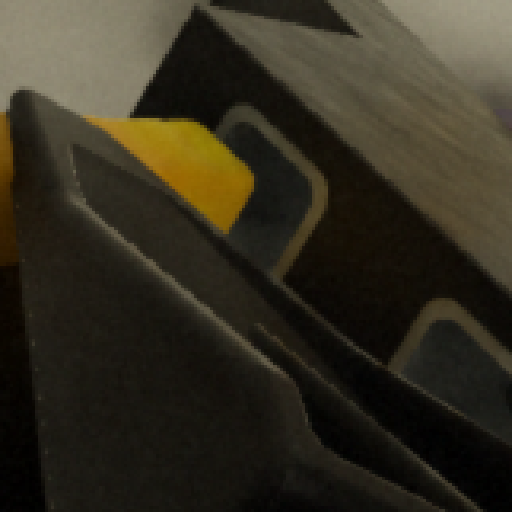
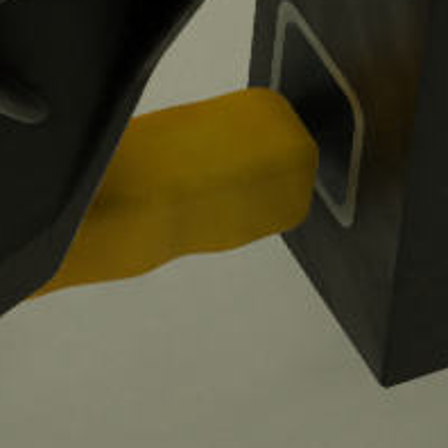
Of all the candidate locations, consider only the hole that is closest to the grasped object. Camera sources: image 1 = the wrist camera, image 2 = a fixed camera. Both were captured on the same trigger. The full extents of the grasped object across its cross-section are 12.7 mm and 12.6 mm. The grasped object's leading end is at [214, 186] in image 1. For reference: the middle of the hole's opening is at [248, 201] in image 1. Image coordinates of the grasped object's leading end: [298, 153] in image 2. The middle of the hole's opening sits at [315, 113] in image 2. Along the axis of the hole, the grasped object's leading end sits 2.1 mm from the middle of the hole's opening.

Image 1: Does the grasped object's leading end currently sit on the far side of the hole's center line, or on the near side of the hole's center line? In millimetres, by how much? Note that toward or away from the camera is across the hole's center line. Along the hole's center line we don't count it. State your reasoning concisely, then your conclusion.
Image 1: leading end at [214, 186], hole at [248, 201]
Image 2: leading end at [298, 153], hole at [315, 113]
Let g be the gap along the axis, d the offset away from image 1's camera, and s the offset downward in image 1
s ≈ -1.6 mm
In image 1 it looks 4.4 mm out along the axis: 0.58 g + 0.82 d + 0.01 s = 4.4
In image 2 it looks 2.9 mm out along the axis: 0.93 g + 0.09 d - 0.36 s = 2.9
Solving: g = 2.1 mm, d = 3.9 mm
Answer: 3.9 mm to the far side

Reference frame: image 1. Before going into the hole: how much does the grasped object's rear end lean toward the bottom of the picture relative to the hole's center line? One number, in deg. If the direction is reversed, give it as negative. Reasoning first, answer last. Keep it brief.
Leading end at [214, 186]
10 mm back along its center line: [170, 186]
If it were straight, that would be at [166, 182]
The difference has a component of 3.5 px toward the bottom of the picture
At about 8.64 px/mm, that's 3.5 / 8.64 = 0.4 mm
Its rear end leans asin(0.4 / 10) = 2° that way, so its leading end points toward the top of the picture
Answer: 2

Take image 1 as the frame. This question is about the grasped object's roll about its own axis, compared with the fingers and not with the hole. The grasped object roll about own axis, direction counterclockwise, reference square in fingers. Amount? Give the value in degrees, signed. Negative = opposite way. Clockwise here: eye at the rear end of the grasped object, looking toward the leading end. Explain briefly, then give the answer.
Across its leading end, its midline runs from [194, 220] to [234, 151]
Square in the fingers, that would run from [191, 217] to [237, 154]
So it's rolled about 6° counterclockwise
Answer: 6

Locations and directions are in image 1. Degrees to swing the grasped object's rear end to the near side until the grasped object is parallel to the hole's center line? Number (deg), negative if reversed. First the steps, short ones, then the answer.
If it were straight, the grasped object would be seen about 37° from end-on
It's seen about 33° from end-on
Its rear end leans 37 - 33 = 4° to the near side, so its leading end points to the far side
Answer: -4

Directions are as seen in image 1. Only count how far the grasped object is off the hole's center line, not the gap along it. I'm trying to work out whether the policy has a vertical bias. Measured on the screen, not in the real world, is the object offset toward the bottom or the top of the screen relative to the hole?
Top

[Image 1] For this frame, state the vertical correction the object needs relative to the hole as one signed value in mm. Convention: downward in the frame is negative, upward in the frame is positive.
-1.6 mm
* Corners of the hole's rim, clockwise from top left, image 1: [240, 112], [321, 190], [257, 295], [180, 211]
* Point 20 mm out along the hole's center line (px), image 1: [149, 196]
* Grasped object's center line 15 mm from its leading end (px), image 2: [168, 186]
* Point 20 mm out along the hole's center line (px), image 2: [140, 168]
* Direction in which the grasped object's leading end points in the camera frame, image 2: [0.89, -0.21, 0.41]
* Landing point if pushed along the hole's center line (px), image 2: [316, 148]
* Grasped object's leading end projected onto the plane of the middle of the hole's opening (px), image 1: [223, 186]
